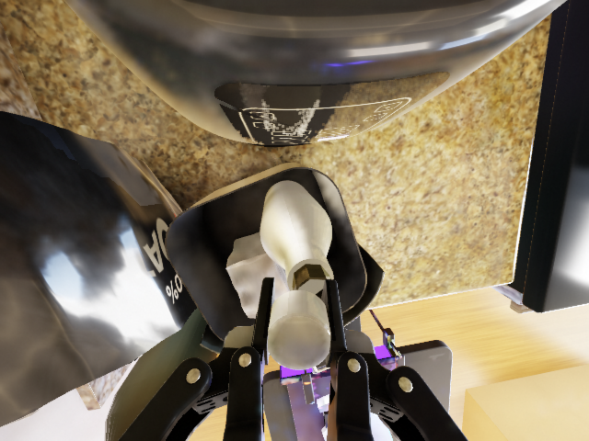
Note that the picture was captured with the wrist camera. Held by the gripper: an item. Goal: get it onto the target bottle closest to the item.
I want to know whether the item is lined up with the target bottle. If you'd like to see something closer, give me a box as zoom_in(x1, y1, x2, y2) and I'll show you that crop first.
zoom_in(220, 190, 360, 330)
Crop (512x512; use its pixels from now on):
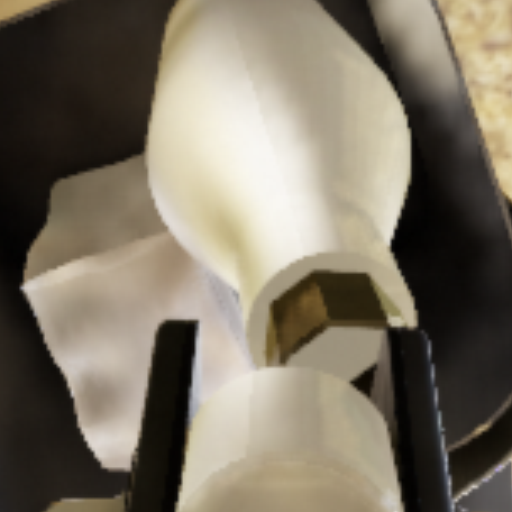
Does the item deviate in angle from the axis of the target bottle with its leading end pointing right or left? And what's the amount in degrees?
Right, 5°
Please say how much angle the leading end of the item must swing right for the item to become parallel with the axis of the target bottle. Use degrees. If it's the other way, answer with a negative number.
-5
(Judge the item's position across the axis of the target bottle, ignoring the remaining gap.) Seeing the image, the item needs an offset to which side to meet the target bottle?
The right
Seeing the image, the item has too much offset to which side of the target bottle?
The left
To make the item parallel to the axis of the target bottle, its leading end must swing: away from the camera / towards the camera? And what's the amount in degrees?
Towards, 6°
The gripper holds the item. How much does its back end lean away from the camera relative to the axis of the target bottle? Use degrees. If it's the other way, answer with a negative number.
-6
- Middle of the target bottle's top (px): x=348, y=386
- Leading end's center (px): x=288, y=463
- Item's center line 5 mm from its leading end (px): x=288, y=485
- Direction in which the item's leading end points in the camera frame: [0.02, -0.20, 0.98]
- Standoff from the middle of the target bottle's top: 13.3 mm
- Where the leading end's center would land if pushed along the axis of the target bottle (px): x=279, y=408
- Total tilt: 8°
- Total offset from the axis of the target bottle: 11.6 mm
